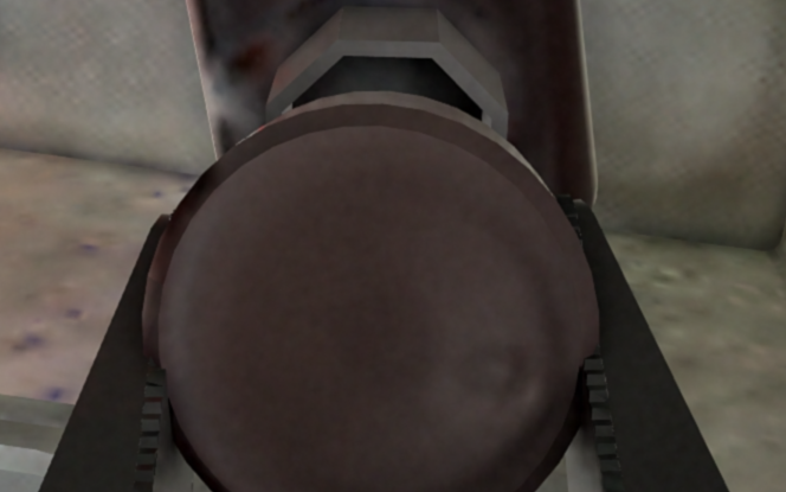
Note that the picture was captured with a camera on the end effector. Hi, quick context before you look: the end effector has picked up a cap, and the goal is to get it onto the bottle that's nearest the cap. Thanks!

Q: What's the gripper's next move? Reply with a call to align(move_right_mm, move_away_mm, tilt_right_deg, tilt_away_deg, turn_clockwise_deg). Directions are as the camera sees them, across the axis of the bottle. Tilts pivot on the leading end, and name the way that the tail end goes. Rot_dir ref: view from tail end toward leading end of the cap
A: align(0.2, -0.4, 0, 15, 0)
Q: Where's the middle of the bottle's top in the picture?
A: (384, 156)
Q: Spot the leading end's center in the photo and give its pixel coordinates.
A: (375, 286)
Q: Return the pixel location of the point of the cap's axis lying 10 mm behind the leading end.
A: (373, 317)
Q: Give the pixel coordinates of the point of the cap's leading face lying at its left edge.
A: (181, 275)
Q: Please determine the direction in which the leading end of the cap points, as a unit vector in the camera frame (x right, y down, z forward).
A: [0.08, -0.07, 0.99]
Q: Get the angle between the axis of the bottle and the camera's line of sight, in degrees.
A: 20.4
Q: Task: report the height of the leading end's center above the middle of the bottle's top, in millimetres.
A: 25.2
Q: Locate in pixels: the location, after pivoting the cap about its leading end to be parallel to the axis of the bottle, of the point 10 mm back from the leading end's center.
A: (372, 356)
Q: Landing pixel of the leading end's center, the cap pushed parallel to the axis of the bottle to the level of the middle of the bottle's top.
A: (382, 160)
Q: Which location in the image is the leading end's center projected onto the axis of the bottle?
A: (378, 281)
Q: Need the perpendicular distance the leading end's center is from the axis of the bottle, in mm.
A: 0.4
